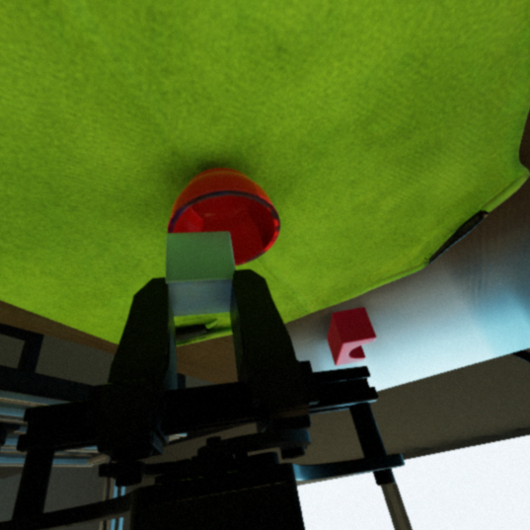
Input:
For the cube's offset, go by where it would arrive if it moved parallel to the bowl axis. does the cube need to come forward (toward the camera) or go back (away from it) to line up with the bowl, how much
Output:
forward, 1.8 mm
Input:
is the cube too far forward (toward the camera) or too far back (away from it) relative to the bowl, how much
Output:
too far back, 1.8 mm
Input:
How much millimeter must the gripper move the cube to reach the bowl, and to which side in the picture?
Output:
11.4 mm to the right
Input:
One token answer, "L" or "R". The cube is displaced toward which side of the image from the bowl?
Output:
L
